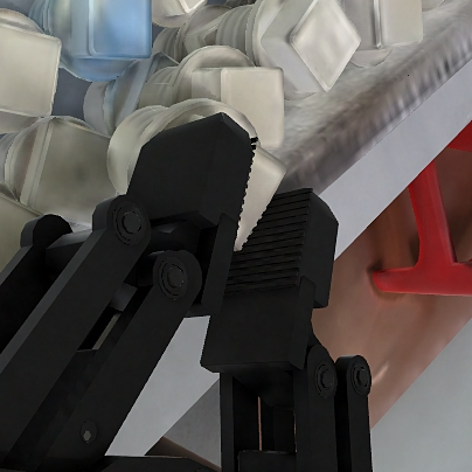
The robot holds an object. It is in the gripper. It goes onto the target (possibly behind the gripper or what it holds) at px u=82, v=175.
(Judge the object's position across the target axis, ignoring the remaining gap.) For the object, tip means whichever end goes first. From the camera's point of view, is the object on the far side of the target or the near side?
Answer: The far side
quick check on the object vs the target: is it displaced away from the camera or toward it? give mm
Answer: away from the camera, 1.4 mm
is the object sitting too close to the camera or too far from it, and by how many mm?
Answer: too far from the camera, 1.4 mm
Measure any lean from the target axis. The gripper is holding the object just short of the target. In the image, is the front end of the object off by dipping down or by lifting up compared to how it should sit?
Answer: up
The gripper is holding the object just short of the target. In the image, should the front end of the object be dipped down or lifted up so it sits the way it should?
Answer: down
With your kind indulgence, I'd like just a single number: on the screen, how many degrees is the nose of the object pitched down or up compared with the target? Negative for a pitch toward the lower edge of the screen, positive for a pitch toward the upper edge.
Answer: +10.7°
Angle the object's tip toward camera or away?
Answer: toward
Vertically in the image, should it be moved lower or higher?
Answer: Lower
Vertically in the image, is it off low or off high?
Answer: High
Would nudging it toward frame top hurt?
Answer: Yes
